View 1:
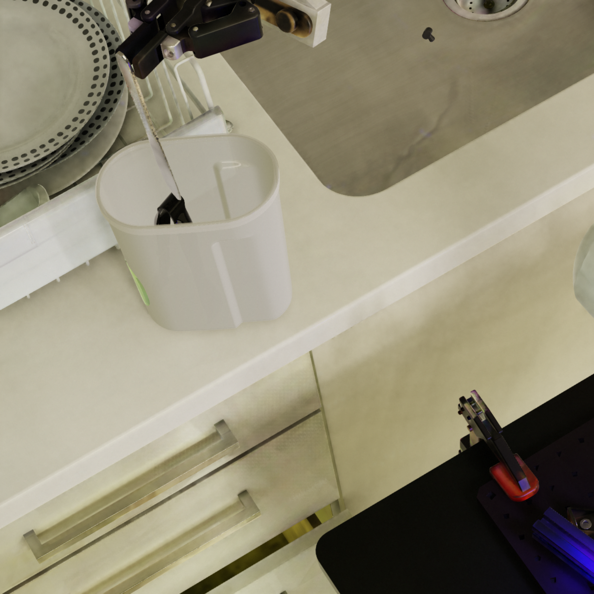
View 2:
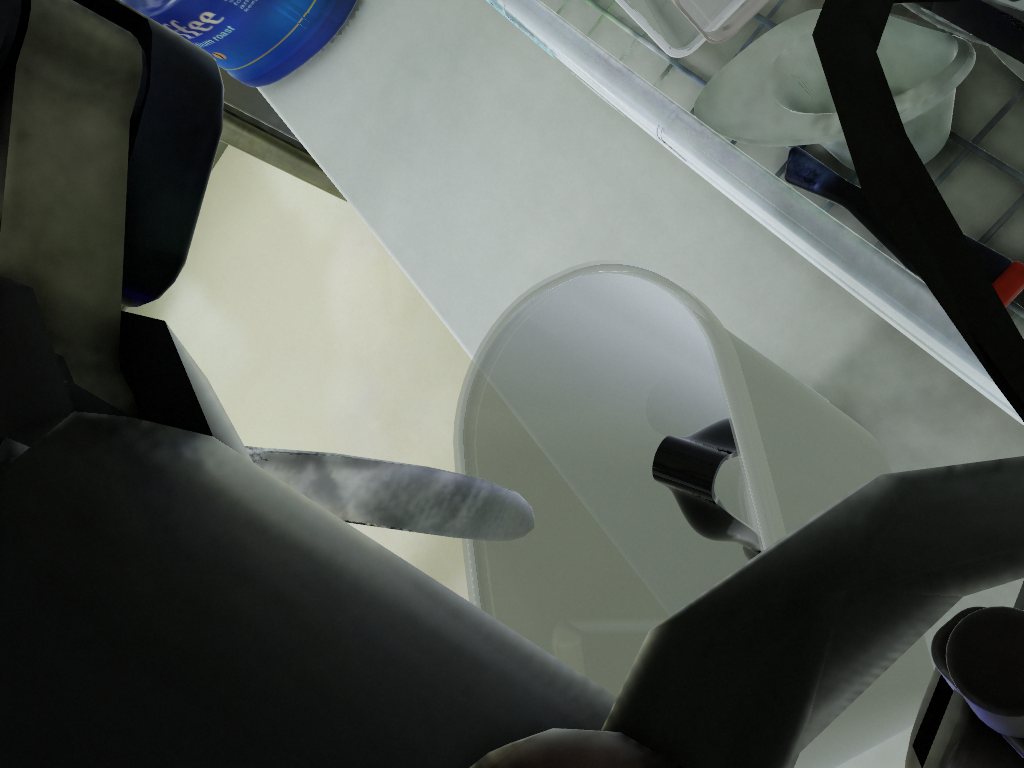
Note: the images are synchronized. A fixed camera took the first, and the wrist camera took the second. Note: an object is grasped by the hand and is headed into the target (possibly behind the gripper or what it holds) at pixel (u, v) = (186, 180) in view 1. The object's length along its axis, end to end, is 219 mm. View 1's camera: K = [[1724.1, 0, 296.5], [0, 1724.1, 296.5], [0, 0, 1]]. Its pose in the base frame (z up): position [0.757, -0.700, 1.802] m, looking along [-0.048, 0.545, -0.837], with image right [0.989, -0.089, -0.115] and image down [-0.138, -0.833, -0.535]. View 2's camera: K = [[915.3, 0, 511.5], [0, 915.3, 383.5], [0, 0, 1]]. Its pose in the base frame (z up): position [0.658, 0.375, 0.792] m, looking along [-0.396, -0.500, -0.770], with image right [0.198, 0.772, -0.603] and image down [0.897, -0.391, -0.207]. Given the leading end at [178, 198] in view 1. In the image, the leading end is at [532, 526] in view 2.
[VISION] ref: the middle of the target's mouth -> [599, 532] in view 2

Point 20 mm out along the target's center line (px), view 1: [182, 167]
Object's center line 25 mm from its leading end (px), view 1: [172, 184]
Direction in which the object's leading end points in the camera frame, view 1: [0.14, 0.47, 0.87]
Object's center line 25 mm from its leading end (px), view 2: [475, 517]
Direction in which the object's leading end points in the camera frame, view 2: [0.66, 0.21, 0.72]
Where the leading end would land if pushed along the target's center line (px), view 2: [537, 526]
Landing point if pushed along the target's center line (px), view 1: [178, 200]

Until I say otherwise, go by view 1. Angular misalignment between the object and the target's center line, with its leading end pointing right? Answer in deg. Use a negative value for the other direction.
3

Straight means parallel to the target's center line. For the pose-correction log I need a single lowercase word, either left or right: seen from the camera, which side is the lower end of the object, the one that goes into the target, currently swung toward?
right

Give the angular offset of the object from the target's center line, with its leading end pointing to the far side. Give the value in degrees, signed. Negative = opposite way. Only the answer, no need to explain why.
4

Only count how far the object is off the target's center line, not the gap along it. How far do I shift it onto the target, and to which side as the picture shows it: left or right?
12 mm to the right

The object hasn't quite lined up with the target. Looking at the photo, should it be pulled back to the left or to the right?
It should be pulled back to the right.

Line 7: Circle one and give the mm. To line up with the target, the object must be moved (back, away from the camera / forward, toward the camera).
Back, away from the camera, 19 mm

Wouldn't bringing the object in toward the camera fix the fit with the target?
No

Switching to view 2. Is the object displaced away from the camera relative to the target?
Yes

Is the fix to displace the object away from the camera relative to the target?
No

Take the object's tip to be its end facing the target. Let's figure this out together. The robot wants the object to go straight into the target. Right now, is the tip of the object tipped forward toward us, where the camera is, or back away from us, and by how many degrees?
Forward toward us, 5 degrees.

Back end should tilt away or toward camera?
toward
